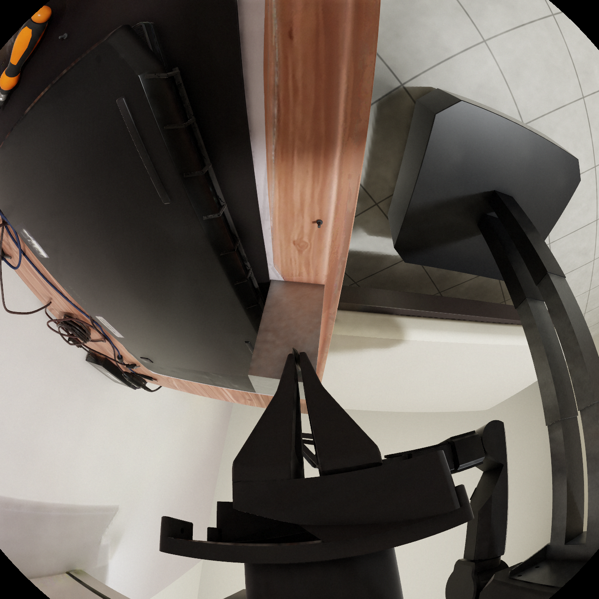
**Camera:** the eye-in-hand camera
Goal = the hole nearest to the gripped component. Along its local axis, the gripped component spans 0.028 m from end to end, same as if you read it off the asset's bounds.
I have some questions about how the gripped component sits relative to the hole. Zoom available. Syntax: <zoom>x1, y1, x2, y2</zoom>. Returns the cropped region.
<zoom>250, 320, 350, 420</zoom>
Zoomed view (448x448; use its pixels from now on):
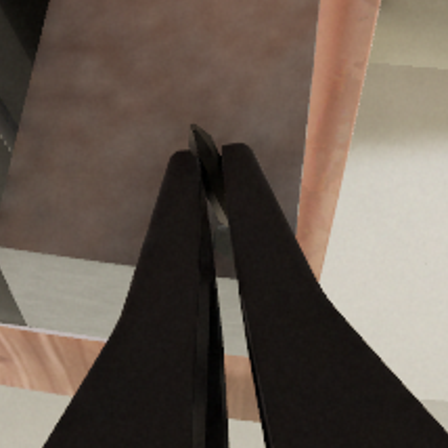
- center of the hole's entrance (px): [233, 239]
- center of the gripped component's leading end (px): [234, 214]
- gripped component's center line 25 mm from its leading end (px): [198, 137]
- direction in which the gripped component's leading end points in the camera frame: [0.18, 0.58, 0.79]
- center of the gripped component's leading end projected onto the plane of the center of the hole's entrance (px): [233, 261]

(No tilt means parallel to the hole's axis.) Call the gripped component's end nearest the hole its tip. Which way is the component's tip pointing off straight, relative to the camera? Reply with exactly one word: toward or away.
away

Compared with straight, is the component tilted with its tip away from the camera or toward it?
It's tilted with its tip away from the camera.

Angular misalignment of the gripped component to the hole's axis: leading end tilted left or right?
right

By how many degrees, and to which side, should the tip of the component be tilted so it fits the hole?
10° to the left

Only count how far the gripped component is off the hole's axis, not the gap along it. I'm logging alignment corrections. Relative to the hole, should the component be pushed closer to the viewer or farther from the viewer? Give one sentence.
It should be pushed farther from the viewer.

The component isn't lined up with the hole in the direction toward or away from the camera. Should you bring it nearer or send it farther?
Farther
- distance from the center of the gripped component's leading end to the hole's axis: 4 mm
